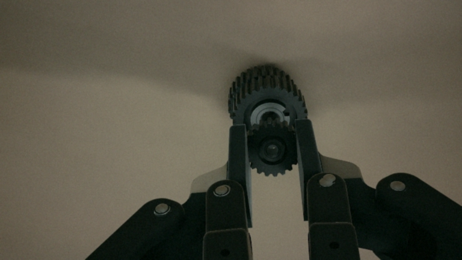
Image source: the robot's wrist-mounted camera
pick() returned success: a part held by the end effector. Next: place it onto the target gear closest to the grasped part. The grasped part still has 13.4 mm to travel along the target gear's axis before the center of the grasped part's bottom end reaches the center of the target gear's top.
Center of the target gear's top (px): [269, 119]
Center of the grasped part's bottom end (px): [271, 143]
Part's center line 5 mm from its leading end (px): [272, 147]
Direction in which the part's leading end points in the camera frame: [0.06, -0.25, 0.97]
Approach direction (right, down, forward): [0.02, -0.53, 0.85]
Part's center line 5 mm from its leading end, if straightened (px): [272, 150]
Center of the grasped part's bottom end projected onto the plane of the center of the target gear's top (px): [270, 126]
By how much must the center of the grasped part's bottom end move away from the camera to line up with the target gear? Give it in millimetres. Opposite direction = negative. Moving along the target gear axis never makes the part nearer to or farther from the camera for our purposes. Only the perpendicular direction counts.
-3.4
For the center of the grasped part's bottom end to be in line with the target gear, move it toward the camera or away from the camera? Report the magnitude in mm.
3.4 mm toward
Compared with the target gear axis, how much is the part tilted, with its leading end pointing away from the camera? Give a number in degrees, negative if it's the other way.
17
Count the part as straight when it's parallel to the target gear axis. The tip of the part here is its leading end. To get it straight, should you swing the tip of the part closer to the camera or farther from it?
closer
